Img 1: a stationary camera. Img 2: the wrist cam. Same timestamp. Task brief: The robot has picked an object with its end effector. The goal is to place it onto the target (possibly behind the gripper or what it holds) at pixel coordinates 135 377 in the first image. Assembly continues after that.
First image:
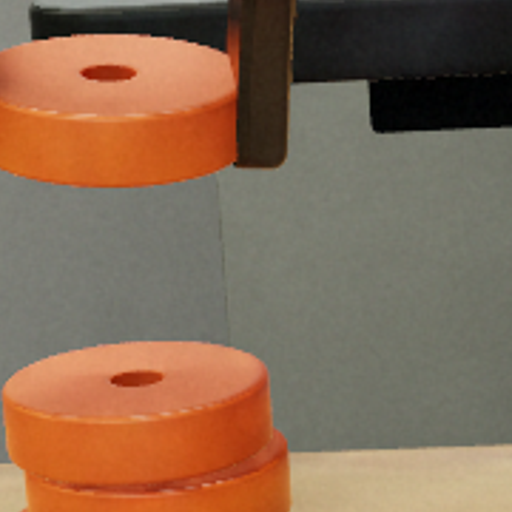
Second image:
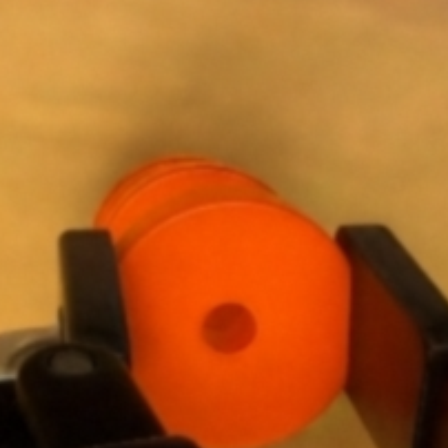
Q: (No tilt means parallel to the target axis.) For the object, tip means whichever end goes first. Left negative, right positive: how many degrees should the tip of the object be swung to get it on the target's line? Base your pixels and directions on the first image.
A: 4°
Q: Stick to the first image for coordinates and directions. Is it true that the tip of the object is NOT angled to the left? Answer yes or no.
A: no
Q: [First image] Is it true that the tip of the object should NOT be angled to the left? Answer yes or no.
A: yes
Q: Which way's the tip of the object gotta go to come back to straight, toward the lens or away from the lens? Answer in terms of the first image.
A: Toward
